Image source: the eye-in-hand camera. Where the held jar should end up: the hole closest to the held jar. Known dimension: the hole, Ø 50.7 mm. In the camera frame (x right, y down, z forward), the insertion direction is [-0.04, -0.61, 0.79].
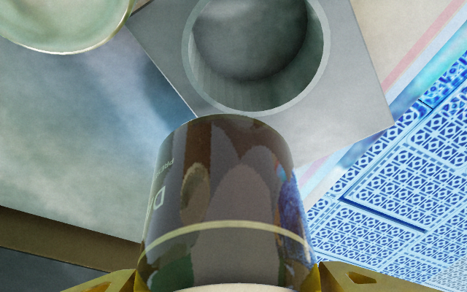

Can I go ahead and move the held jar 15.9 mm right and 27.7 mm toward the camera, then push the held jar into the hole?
No. Swing the held jar's back end 6 degrees toward the camera, pivoting on its leading end. Then make that move, and push it straight in.
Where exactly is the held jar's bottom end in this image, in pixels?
[224, 160]
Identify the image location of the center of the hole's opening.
[256, 54]
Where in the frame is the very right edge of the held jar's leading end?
[286, 154]
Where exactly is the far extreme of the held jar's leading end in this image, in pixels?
[230, 198]
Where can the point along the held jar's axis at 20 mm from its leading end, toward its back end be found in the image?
[225, 204]
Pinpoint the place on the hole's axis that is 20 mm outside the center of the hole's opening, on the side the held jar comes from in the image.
[261, 77]
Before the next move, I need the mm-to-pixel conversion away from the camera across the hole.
2.5
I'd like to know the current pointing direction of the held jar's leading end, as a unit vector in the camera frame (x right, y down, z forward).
[-0.04, -0.68, 0.73]
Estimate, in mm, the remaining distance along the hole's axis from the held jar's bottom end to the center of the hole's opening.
26.9 mm
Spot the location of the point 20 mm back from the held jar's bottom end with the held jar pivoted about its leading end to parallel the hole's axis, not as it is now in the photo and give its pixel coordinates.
[225, 200]
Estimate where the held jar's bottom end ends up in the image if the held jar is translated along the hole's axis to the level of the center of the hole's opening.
[223, 120]
